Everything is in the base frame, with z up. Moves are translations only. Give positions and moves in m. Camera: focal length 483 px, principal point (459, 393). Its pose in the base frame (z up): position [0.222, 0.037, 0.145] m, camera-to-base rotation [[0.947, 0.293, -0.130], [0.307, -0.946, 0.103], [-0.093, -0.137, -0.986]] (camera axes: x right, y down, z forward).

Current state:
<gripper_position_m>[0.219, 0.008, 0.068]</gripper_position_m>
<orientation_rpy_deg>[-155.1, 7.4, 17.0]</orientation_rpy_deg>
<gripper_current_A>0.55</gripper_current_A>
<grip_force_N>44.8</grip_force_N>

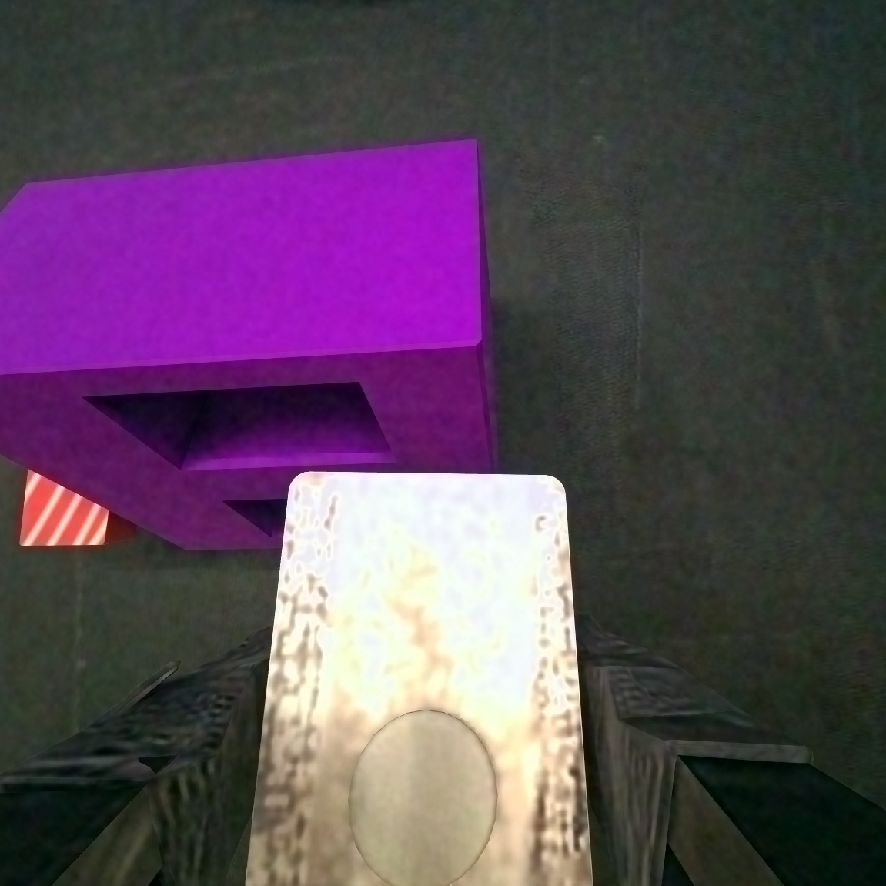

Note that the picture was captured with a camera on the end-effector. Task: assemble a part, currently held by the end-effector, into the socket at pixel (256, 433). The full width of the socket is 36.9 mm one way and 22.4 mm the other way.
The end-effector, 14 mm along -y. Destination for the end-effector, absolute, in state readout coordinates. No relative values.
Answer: [0.219, -0.006, 0.068]

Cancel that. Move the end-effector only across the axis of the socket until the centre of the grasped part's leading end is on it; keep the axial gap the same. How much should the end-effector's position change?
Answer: [-0.024, -0.004, 0.009]

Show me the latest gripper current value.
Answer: 0.55 A
